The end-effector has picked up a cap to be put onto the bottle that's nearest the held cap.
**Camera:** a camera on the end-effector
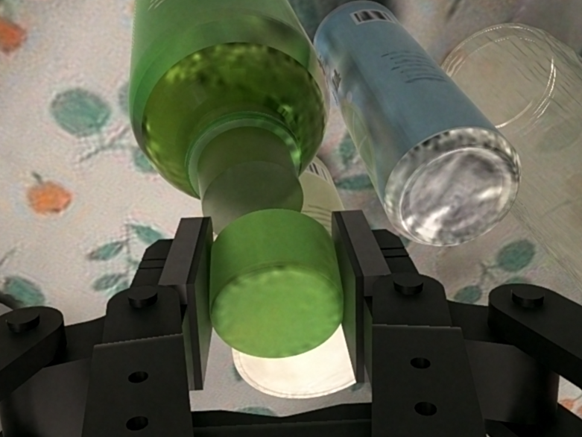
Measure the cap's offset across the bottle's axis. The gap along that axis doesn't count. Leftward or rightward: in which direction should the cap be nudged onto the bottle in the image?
Leftward
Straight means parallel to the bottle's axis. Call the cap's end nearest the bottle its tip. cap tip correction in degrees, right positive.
-6
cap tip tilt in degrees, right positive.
6
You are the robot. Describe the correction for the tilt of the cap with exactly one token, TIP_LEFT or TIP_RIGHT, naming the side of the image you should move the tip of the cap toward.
TIP_LEFT
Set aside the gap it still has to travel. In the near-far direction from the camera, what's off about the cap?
It's too far from the camera.
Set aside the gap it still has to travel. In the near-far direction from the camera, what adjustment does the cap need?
Move it nearer the camera.
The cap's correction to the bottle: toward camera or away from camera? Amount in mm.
Toward camera, 2 mm.
